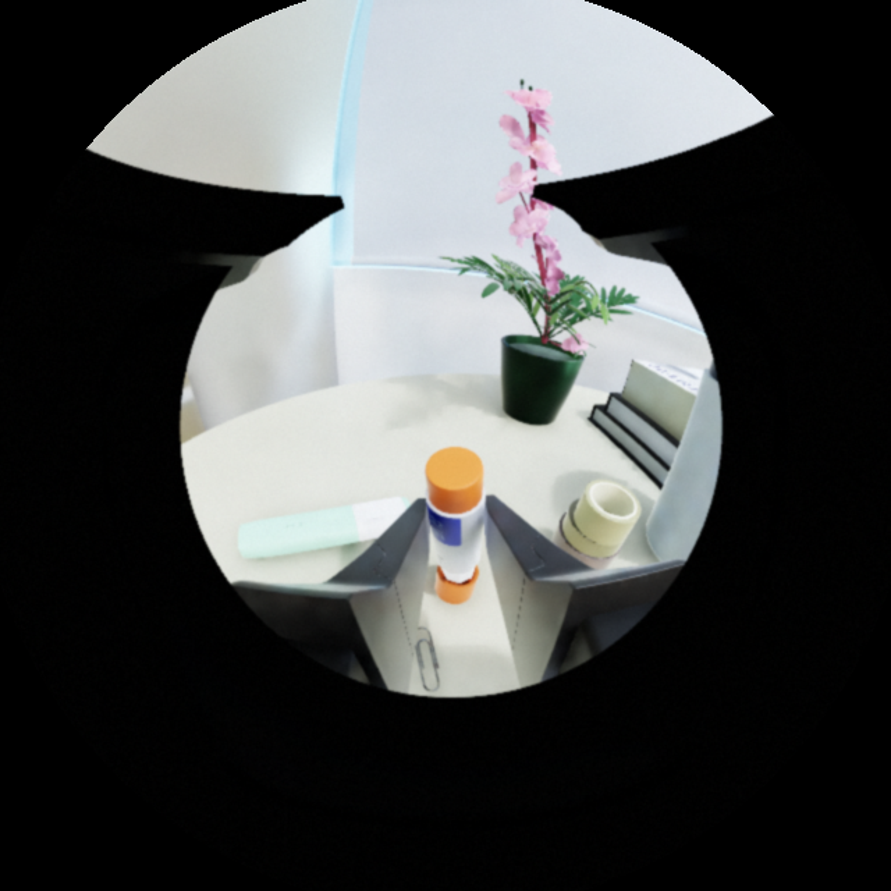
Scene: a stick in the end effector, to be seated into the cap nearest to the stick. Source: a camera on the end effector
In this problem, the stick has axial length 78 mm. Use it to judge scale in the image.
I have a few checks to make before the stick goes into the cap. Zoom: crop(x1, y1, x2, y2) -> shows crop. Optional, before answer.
crop(390, 440, 560, 610)
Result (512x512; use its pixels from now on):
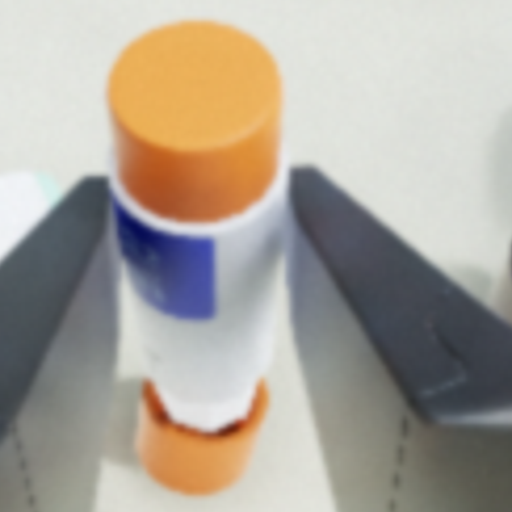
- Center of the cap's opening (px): (206, 393)
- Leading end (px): (207, 386)
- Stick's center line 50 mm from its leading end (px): (200, 228)
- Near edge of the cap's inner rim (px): (196, 437)
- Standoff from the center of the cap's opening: 3 mm
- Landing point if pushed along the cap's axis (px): (205, 394)
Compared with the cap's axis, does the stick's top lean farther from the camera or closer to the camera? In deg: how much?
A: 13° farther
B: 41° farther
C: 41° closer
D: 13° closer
D
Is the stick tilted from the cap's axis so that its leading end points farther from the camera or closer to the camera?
Farther
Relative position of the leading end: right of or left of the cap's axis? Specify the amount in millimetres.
0 mm
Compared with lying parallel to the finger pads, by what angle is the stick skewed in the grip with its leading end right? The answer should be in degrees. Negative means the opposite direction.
0
